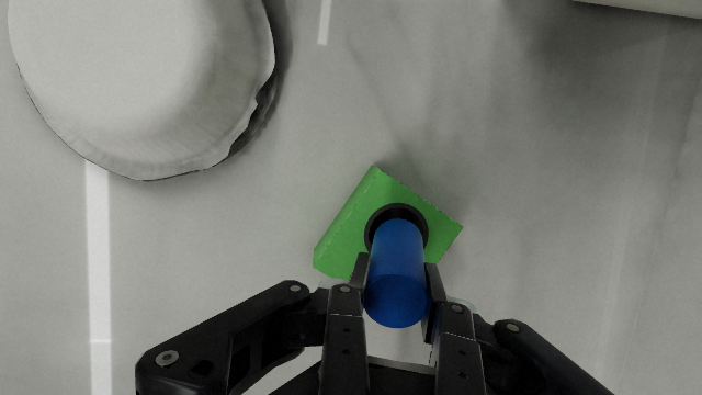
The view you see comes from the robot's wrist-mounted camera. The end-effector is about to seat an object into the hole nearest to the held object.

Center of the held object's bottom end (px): (397, 240)
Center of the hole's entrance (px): (396, 235)
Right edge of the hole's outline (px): (423, 234)
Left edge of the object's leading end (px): (373, 238)
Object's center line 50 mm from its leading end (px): (395, 287)
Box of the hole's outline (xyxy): [368, 207, 423, 261]
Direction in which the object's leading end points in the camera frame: [0.15, -0.33, 0.93]
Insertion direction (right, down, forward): [-0.09, -0.17, 0.98]
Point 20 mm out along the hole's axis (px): (404, 245)
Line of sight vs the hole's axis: 21°
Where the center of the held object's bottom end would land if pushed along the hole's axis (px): (396, 238)
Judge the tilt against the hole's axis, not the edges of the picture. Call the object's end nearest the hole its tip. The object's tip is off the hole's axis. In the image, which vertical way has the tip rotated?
Up
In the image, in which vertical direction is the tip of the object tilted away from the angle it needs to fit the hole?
Up
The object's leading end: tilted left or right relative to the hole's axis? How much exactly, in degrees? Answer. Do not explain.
Right, 14°
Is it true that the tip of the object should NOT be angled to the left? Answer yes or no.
no
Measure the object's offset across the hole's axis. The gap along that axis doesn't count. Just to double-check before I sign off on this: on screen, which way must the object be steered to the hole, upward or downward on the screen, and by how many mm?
Upward, 2.1 mm
